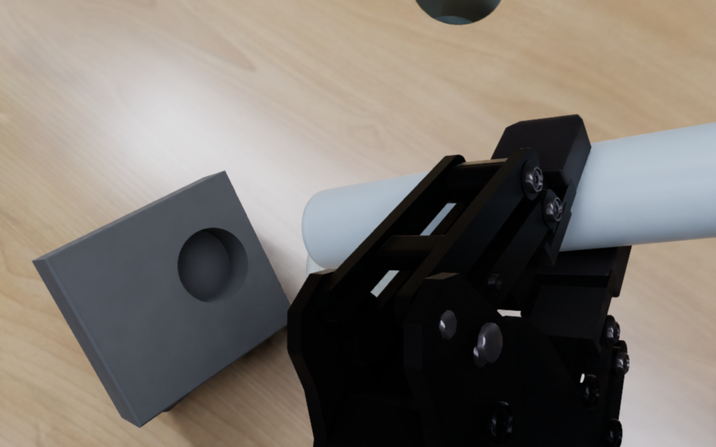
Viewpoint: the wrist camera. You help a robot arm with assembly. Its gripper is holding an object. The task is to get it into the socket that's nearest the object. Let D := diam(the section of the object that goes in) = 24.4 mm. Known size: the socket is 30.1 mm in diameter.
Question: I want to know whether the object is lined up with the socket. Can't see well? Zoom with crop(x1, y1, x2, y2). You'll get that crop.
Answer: crop(100, 80, 450, 430)
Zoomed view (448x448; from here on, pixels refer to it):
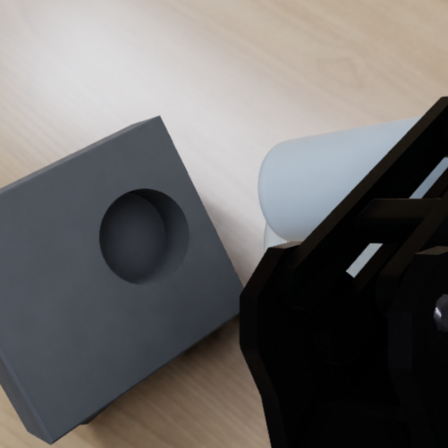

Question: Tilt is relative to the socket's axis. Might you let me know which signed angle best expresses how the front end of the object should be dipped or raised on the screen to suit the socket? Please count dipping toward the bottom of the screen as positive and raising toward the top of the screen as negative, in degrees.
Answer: -2°

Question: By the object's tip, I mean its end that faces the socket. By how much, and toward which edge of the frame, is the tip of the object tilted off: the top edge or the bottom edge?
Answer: 2° toward the bottom edge

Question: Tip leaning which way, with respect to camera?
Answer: Toward the camera.

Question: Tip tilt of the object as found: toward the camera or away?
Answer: As found, the tip is tilted 17° toward the camera.

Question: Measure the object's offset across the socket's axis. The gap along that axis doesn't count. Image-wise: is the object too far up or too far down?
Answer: Too far up

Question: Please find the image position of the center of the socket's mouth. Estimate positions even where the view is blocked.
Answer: (145, 236)

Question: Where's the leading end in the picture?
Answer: (289, 192)

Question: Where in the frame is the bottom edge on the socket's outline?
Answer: (149, 284)

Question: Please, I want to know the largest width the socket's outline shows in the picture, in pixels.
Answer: 96 px

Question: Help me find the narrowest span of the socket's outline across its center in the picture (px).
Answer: 90 px

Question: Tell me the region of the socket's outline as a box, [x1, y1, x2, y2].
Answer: [99, 188, 189, 284]

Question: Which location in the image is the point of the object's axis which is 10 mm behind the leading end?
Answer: (323, 187)

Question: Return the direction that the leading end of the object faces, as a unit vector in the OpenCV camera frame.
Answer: [-0.80, 0.11, 0.59]

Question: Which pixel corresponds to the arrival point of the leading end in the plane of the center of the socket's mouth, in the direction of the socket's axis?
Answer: (143, 208)

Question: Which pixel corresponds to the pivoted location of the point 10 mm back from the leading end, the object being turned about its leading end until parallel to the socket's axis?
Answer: (314, 189)
